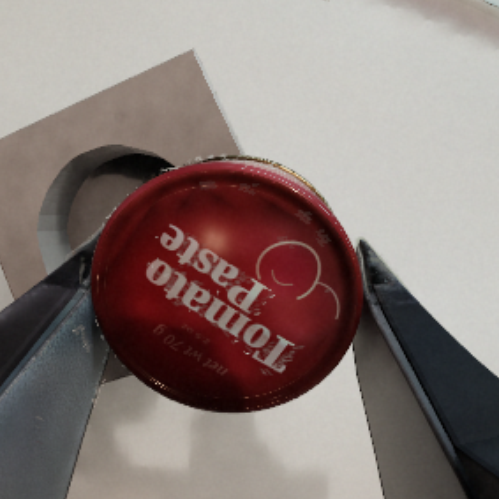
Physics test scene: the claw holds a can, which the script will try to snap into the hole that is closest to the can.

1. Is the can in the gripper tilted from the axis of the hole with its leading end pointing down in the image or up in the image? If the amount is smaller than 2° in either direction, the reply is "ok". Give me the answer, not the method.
up

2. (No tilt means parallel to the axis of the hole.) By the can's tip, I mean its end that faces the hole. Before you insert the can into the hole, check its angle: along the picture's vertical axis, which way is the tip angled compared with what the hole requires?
Up

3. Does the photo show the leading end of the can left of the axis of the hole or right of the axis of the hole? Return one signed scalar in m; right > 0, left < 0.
0.0368

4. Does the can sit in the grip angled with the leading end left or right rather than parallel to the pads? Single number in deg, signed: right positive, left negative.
1

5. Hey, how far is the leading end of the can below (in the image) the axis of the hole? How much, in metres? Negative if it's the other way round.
0.0023

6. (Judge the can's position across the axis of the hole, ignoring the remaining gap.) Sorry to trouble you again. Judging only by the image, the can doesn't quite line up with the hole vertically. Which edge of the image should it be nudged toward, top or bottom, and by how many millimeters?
Top, 2.3 mm

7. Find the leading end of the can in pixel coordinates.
[238, 256]

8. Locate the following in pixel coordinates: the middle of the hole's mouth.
[120, 236]

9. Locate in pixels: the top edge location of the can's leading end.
[238, 155]

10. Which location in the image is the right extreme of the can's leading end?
[343, 255]

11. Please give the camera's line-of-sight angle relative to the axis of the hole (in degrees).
19°

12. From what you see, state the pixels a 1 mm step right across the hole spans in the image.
3.1

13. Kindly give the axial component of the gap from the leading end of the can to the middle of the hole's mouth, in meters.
0.0145 m

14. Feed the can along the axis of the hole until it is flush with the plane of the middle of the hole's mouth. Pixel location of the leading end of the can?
[242, 251]

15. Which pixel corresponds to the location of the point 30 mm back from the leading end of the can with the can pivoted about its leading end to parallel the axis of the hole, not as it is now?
[226, 272]
